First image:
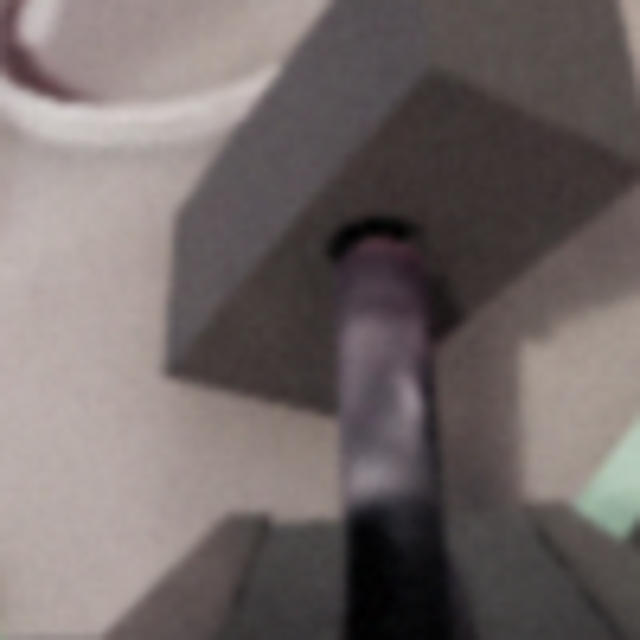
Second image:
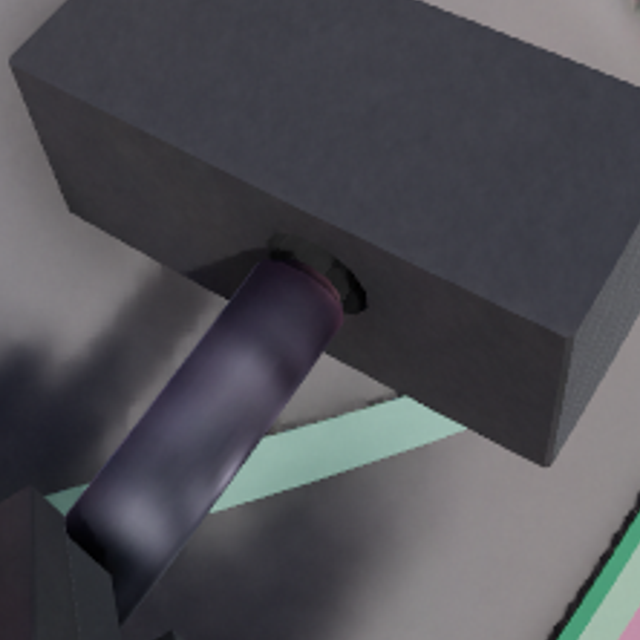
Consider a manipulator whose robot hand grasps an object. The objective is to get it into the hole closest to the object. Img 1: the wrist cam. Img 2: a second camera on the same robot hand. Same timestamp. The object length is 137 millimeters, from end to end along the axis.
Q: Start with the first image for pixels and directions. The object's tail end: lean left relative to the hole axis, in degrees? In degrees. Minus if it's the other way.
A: -1
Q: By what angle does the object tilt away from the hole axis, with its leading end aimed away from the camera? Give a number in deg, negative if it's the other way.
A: 1
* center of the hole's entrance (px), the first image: [380, 249]
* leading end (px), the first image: [380, 258]
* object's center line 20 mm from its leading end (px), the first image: [386, 400]
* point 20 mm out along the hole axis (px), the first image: [384, 392]
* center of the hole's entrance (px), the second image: [316, 274]
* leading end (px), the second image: [309, 282]
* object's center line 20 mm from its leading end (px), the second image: [199, 429]
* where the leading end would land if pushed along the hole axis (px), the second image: [315, 274]
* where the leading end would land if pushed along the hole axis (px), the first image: [380, 250]
